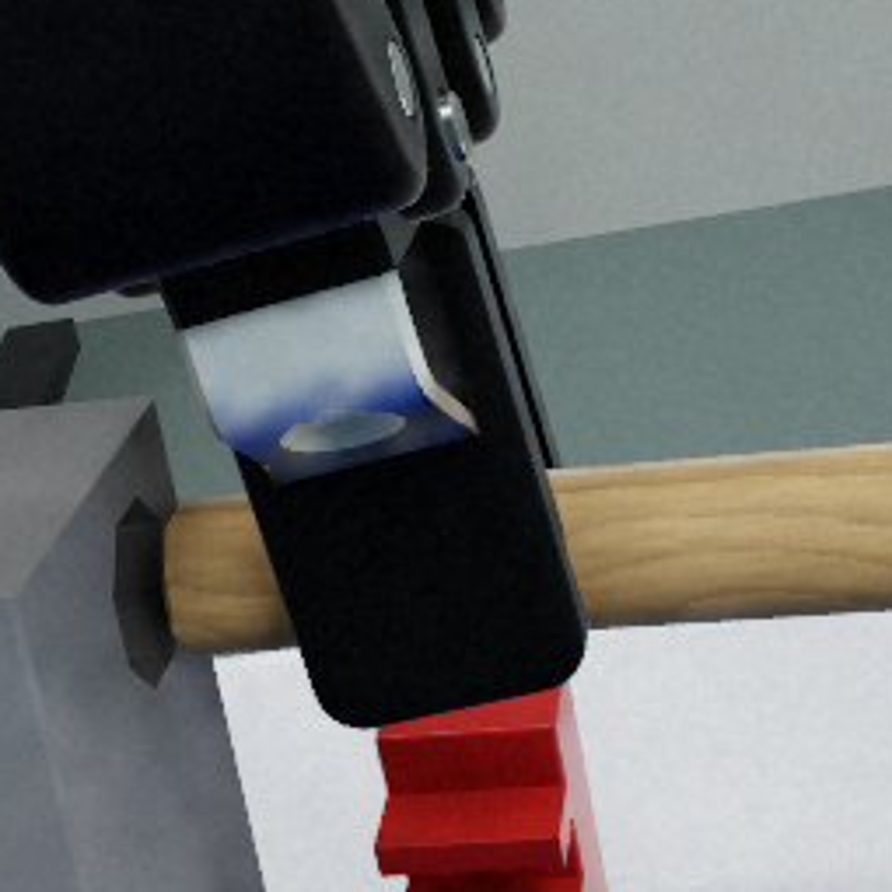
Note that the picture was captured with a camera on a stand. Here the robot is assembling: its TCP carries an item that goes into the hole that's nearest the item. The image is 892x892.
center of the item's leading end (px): (178, 578)
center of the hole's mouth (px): (145, 592)
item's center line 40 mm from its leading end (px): (666, 543)
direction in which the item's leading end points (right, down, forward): [-0.97, 0.07, 0.23]
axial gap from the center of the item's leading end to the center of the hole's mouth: 1.2 mm
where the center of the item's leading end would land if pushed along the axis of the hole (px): (164, 579)
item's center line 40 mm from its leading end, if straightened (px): (663, 537)
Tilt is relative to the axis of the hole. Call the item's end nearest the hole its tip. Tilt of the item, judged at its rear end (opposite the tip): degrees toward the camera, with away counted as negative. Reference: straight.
-3°
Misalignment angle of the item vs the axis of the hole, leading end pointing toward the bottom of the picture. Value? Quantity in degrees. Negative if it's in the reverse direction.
-1
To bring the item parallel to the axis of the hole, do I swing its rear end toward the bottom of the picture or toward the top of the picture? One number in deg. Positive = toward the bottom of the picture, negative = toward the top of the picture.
-1
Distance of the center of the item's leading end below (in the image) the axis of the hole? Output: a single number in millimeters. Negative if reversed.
-1.0
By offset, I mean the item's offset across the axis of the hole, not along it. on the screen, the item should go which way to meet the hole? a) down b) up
a
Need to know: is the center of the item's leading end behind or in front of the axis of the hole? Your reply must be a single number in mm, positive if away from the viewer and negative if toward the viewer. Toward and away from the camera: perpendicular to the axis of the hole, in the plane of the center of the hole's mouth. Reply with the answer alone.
5.0
